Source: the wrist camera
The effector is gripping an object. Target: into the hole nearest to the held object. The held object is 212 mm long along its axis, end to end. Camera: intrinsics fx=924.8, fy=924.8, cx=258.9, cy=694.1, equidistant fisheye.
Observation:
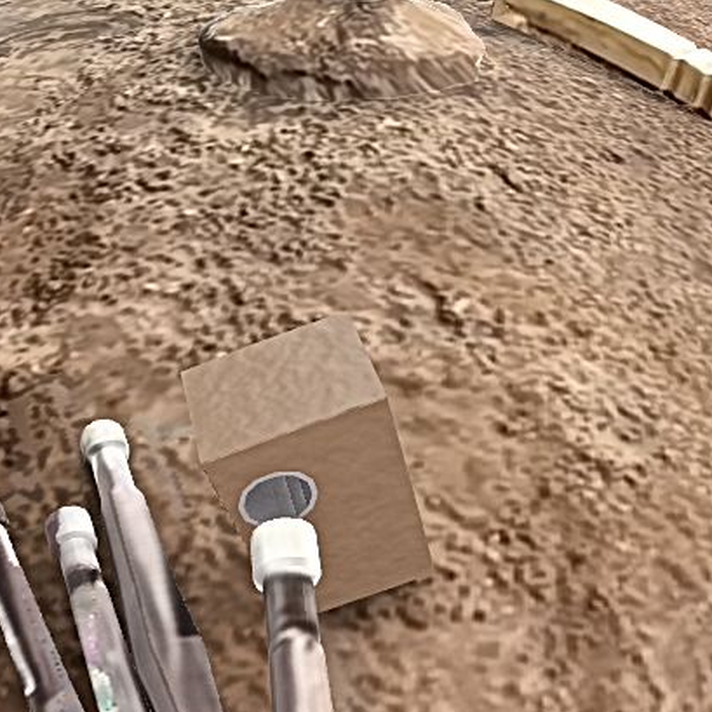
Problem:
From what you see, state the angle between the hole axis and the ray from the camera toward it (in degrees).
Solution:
47°
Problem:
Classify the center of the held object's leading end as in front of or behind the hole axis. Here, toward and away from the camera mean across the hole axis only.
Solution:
In front
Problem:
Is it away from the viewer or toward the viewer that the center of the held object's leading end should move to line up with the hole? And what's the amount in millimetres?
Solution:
Away, 6 mm
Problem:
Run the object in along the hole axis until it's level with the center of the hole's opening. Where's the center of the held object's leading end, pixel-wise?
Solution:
(269, 488)
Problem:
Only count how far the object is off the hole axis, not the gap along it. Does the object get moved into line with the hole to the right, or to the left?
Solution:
right
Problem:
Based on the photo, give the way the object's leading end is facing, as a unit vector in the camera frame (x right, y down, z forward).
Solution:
[-0.07, -0.88, 0.48]
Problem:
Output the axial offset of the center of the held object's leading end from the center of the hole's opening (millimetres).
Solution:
20 mm
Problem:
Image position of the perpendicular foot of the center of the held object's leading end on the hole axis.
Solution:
(291, 545)
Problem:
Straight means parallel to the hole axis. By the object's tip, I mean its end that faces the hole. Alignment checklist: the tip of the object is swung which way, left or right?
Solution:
right
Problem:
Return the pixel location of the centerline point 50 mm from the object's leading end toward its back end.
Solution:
(297, 675)
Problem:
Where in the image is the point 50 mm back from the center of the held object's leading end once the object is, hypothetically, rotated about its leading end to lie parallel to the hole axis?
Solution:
(319, 667)
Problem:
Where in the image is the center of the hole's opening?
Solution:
(278, 500)
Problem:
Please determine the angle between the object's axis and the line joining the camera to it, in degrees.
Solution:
52°
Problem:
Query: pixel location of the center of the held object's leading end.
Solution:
(282, 534)
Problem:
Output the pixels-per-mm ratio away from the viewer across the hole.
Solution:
2.1
